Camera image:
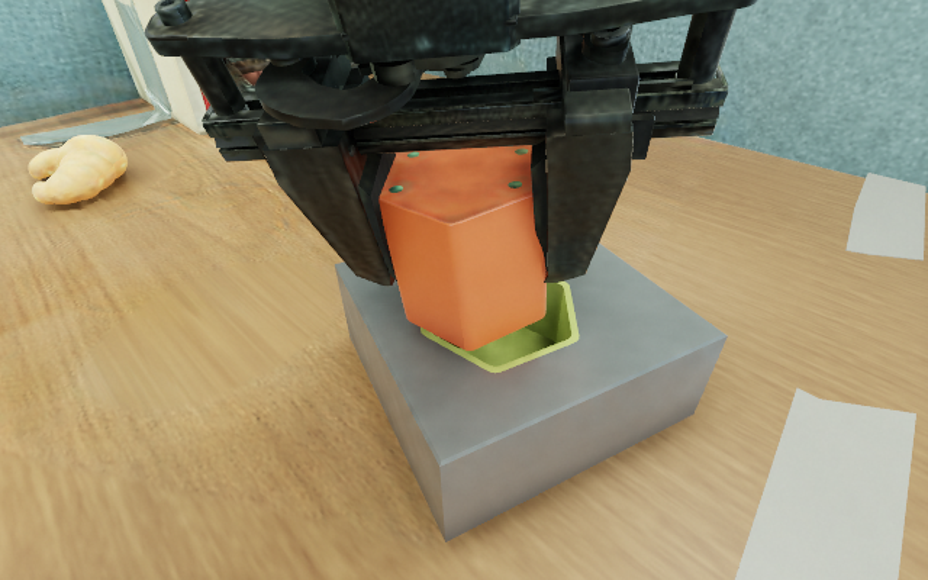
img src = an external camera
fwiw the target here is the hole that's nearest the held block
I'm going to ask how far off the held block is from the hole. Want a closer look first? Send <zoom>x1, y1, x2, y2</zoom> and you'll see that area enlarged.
<zoom>300, 50, 650, 400</zoom>
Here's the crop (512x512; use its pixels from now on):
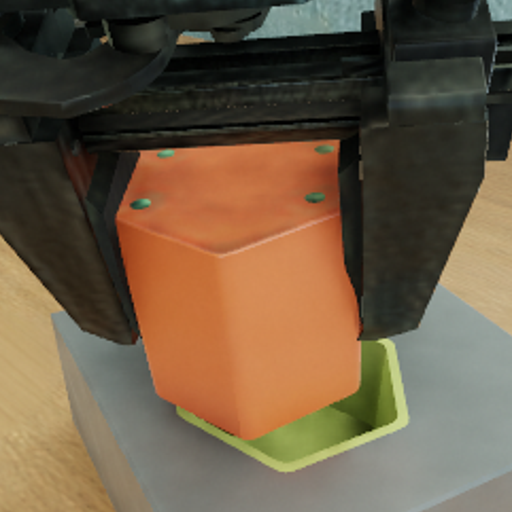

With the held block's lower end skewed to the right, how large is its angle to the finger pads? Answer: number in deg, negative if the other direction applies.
0

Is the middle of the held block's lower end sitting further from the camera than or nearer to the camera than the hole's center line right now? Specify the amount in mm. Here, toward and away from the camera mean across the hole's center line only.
1.8 mm further

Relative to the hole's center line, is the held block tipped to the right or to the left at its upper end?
Left

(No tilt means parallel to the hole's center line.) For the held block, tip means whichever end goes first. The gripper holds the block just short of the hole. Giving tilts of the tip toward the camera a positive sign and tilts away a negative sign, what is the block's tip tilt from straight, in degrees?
-4°
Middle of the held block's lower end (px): (256, 354)
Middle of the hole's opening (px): (289, 377)
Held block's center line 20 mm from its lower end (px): (246, 272)
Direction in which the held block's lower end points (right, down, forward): [0.10, 0.74, 0.66]
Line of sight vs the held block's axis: 48 deg
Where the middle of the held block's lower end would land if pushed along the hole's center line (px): (256, 371)
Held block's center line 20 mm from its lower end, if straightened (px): (256, 267)
